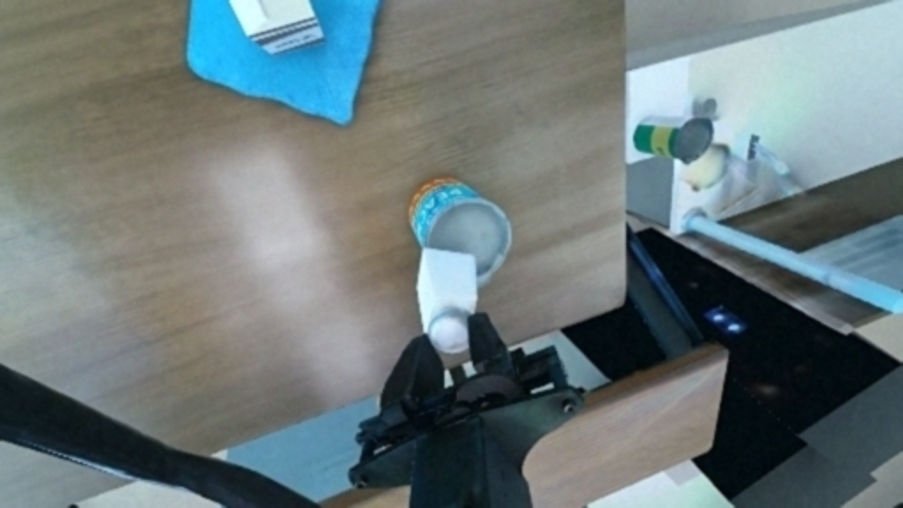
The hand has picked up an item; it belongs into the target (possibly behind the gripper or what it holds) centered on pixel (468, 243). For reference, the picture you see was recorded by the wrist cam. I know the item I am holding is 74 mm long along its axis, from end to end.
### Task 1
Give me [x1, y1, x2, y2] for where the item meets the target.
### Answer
[320, 130, 570, 380]
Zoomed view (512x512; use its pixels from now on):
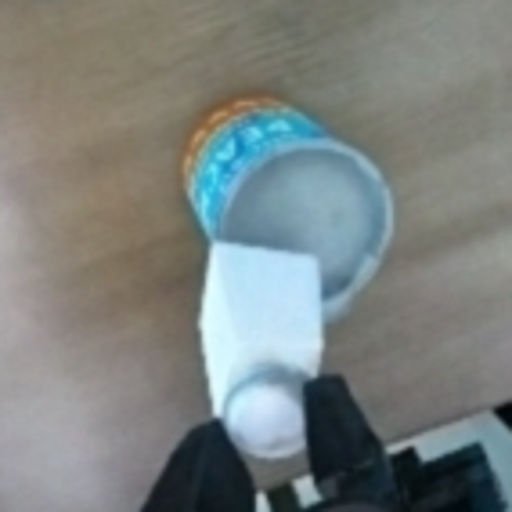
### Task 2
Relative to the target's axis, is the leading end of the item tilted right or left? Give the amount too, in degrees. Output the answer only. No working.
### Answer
Right, 9°
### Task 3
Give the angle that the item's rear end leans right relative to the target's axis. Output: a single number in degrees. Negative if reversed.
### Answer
-9
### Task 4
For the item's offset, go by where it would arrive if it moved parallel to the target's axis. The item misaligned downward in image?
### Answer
Yes
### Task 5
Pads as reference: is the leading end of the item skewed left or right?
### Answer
Left
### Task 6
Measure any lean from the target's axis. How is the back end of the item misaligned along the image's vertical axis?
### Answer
Tilted down
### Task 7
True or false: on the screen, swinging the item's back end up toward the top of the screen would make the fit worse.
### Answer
False
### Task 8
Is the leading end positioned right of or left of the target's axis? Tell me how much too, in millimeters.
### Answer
Left, 20 mm
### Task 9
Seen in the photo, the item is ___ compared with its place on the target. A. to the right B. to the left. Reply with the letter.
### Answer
B
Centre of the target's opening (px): [306, 231]
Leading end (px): [256, 289]
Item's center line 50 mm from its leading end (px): [269, 371]
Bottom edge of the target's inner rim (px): [304, 307]
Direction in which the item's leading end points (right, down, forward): [-0.09, -0.44, 0.90]
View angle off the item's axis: 29°
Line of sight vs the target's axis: 28°
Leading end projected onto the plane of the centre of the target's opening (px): [252, 283]
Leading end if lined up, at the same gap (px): [310, 236]
